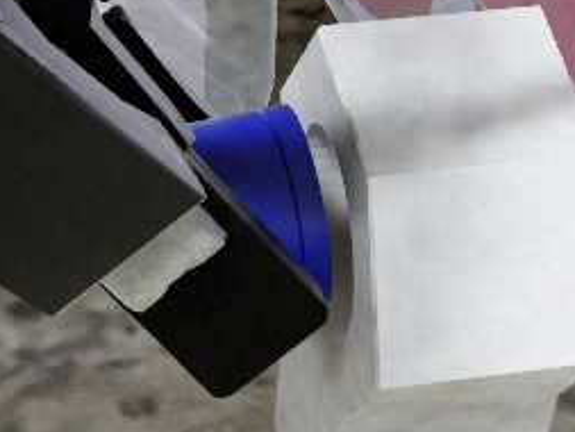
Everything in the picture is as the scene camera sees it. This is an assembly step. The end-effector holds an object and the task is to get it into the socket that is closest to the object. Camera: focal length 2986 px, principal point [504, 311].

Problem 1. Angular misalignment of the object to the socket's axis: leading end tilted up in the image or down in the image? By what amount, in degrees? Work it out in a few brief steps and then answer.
Leading end at [304, 206]
10 mm back along its center line: [240, 218]
If it were straight, that would be at [239, 212]
The difference has a component of 5.7 px down in the image
At about 6.63 px/mm, that's 5.7 / 6.63 = 0.9 mm
Its back end leans asin(0.9 / 10) = 5° that way, so its leading end points up in the image
Final answer: Up, 5°
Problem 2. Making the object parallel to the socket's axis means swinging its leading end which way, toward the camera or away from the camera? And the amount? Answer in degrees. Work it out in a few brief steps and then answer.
If it were straight, the object would be seen about 78° from end-on
It's seen about 80° from end-on
Its back end leans 80 - 78 = 2° away from the camera, so its leading end points toward the camera
Final answer: Away, 2°
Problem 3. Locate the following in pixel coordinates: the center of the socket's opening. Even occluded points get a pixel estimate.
[326, 232]
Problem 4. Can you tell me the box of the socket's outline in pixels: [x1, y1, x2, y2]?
[300, 122, 353, 340]
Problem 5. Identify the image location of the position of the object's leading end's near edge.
[323, 203]
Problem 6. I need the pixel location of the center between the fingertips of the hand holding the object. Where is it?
[248, 274]
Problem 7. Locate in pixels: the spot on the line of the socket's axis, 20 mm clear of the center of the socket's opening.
[197, 246]
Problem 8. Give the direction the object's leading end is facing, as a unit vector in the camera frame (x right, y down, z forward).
[0.95, -0.20, 0.24]
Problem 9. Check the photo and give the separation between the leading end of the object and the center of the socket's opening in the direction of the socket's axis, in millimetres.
3.1 mm
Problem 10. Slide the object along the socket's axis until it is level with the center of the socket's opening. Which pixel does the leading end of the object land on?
[324, 203]
